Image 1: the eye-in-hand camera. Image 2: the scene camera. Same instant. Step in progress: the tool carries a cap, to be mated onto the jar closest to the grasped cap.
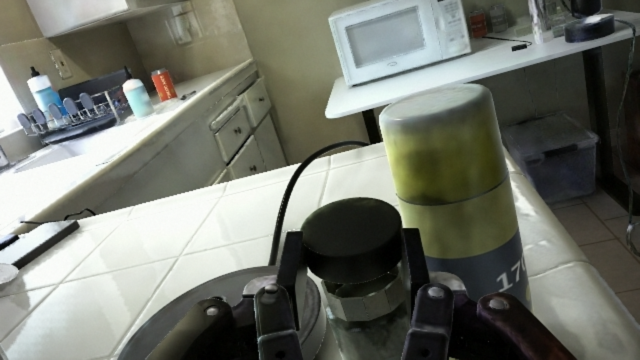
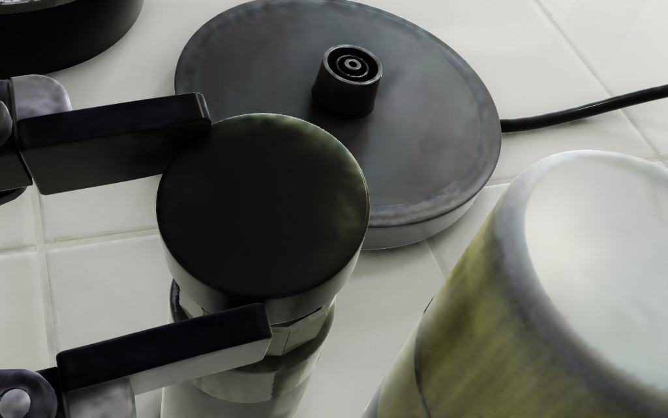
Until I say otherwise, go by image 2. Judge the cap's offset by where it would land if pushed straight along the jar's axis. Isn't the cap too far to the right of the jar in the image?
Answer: No
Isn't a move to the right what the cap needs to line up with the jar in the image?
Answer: Yes
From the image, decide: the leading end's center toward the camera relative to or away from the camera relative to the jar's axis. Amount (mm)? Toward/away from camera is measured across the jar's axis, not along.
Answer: toward, 1 mm
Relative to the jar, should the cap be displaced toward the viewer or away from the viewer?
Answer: Away from the viewer
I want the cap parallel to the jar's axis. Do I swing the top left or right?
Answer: right
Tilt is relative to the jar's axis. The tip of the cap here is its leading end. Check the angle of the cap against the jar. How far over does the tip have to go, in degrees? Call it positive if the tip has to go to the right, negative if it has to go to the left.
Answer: -5°
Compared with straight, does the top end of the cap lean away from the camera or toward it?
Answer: toward
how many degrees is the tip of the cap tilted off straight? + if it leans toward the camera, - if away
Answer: -8°
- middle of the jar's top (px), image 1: (362, 273)
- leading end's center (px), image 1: (354, 250)
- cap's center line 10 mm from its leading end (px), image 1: (350, 232)
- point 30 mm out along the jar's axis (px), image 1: (343, 215)
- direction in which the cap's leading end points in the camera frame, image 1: [0.21, 0.85, 0.47]
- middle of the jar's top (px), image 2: (263, 262)
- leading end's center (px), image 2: (263, 231)
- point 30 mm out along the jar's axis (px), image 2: (282, 179)
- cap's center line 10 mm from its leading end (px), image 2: (264, 207)
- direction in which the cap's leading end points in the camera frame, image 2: [-0.11, 0.52, 0.85]
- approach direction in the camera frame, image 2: [-0.21, 0.62, 0.76]
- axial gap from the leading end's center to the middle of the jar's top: 13 mm
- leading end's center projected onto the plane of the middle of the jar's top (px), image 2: (255, 264)
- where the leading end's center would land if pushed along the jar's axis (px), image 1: (362, 275)
